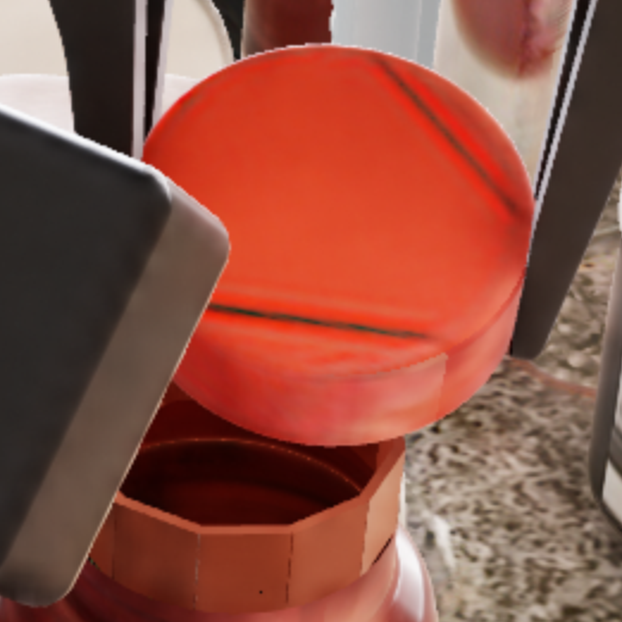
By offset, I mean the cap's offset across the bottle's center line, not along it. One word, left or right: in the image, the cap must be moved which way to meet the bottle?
left
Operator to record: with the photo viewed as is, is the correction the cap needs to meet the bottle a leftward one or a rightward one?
Leftward
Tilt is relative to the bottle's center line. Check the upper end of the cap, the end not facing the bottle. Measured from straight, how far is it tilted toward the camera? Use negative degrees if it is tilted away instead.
18°
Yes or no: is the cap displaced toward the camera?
No
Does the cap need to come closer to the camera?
Yes.
